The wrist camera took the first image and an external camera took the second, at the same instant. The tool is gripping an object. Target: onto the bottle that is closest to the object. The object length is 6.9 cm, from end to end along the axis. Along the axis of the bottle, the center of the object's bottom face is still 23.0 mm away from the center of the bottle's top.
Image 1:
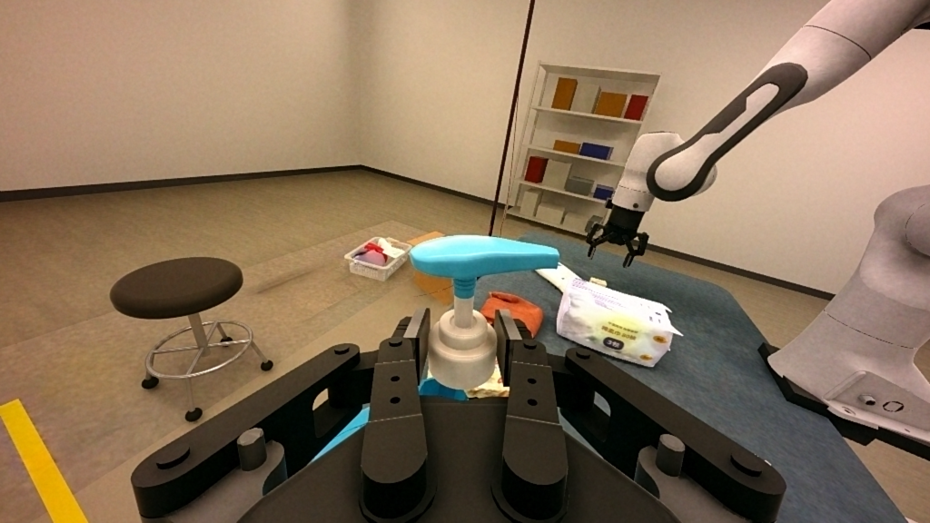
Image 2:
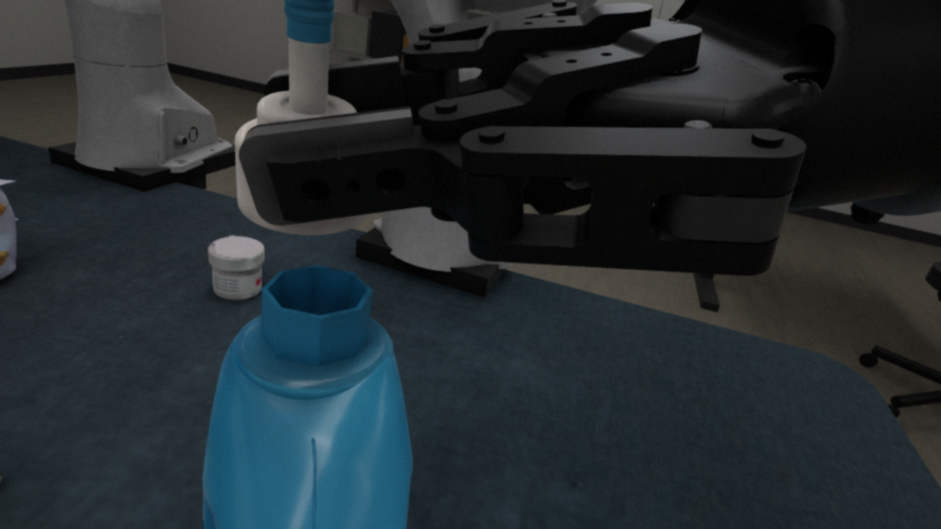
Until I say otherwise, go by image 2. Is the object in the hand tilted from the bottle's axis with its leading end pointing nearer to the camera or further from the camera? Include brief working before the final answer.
If it were straight, the object would be seen about 69° from end-on
It's seen about 62° from end-on
Its rear end leans 69 - 62 = 7° nearer to the camera, so its leading end points further from the camera
Answer: further
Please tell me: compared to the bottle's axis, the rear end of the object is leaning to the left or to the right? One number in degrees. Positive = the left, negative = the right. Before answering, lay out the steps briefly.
Leading end at x=307, y=201
30 mm back along its center line: x=308, y=93
If it were straight, that would be at x=311, y=89
The difference has a component of 2.2 px to the left
At about 4.22 px/mm, that's 2.2 / 4.22 = 0.5 mm
Its rear end leans asin(0.5 / 30) = 1° that way, so its leading end points to the right
Answer: 1
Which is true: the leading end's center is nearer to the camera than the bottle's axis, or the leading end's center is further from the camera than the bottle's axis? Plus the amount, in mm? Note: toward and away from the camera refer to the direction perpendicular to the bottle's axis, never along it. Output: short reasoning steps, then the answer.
Image 2: leading end at x=307, y=201, bottle at x=318, y=289
Image 1: leading end at x=461, y=362, bottle at x=441, y=396
Let g be the gap along the axis, d the offset away from image 2's camera, and s the offset to the right in image 2
s ≈ -3.9 mm
In image 2 it looks 24.0 mm out along the axis: 0.87 g + 0.5 d + 0.01 s = 24.0
In image 1 it looks 7.8 mm across the axis (right is positive): 0.99 d + 0.12 s = 7.8
Solving: g = 22.8 mm, d = 8.4 mm
Answer: 8.4 mm further
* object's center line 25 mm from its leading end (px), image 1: x=463, y=324
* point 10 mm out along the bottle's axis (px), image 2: x=320, y=257
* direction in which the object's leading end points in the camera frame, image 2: [-0.17, 0.82, 0.54]
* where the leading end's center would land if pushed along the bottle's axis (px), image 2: x=305, y=274
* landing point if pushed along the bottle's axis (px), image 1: x=455, y=391
